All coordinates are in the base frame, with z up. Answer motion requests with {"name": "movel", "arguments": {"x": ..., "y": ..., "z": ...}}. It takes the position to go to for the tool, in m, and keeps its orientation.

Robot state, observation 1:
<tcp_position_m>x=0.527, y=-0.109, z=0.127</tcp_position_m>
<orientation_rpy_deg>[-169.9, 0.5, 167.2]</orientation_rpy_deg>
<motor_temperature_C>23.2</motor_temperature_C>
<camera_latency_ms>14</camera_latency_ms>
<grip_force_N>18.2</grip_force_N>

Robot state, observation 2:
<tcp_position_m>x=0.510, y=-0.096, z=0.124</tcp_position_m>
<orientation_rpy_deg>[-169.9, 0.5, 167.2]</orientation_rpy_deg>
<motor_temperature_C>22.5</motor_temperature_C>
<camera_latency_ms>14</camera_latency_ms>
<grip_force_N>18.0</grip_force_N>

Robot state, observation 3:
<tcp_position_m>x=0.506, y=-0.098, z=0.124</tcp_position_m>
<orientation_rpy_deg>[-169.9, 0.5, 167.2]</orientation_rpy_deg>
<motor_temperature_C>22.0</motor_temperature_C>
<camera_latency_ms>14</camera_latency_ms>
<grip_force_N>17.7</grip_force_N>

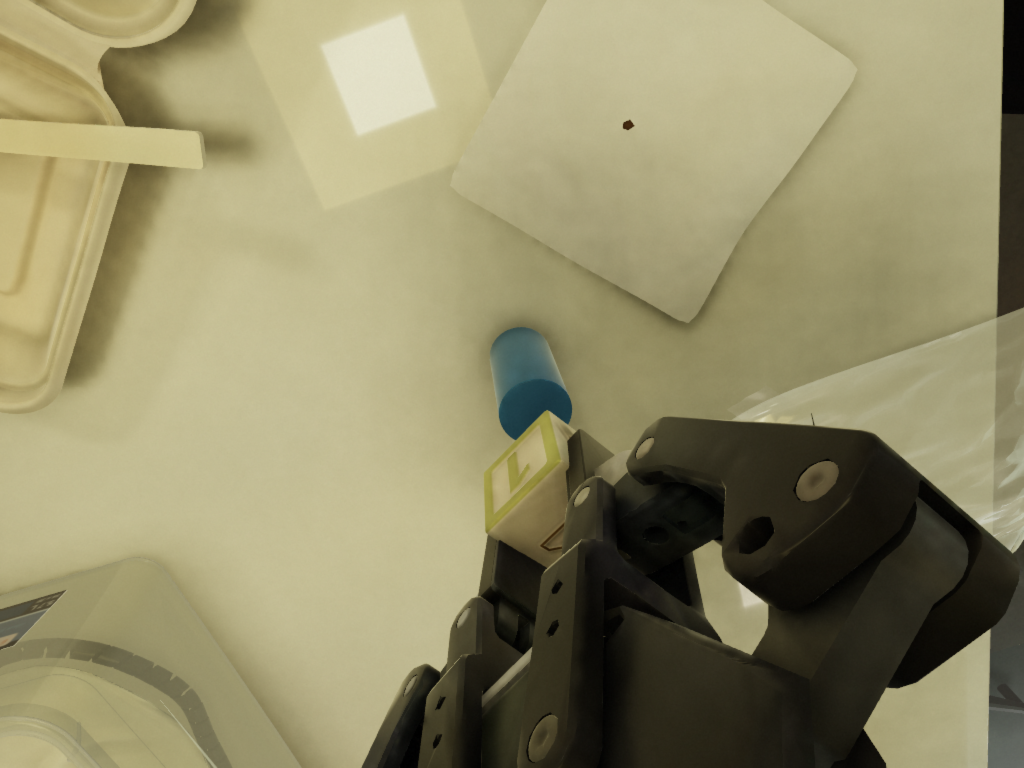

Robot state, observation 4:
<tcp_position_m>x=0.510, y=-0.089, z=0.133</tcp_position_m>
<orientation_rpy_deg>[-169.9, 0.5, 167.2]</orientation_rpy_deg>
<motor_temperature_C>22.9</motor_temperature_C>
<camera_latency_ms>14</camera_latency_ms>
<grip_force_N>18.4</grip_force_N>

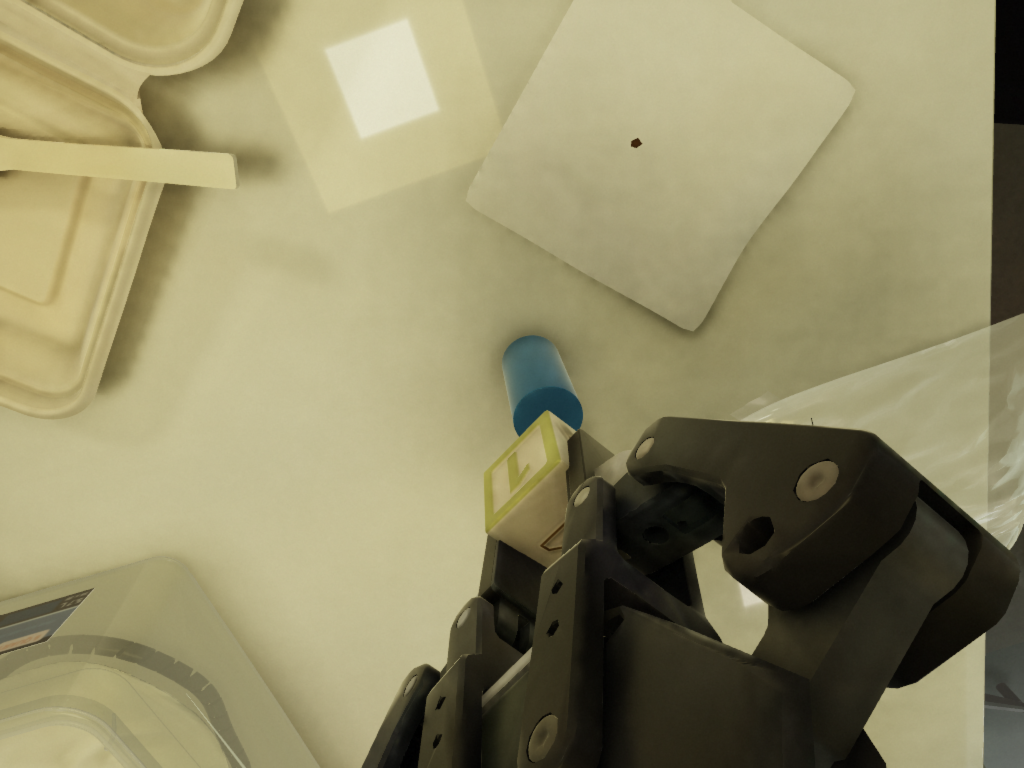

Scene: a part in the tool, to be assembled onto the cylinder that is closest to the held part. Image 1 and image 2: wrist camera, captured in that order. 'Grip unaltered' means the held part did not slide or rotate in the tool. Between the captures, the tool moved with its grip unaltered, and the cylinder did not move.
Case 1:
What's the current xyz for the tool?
x=0.510, y=-0.089, z=0.133
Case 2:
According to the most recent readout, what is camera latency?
14 ms
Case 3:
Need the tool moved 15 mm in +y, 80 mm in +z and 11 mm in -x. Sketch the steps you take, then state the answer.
Now at x=0.510, y=-0.089, z=0.133
Move by x=-0.011, y=0.015, z=0.080
x: 0.510 - 0.011 = 0.499
y: -0.089 + 0.015 = -0.074
z: 0.133 + 0.080 = 0.213
Answer: {"name": "movel", "arguments": {"x": 0.499, "y": -0.074, "z": 0.213}}
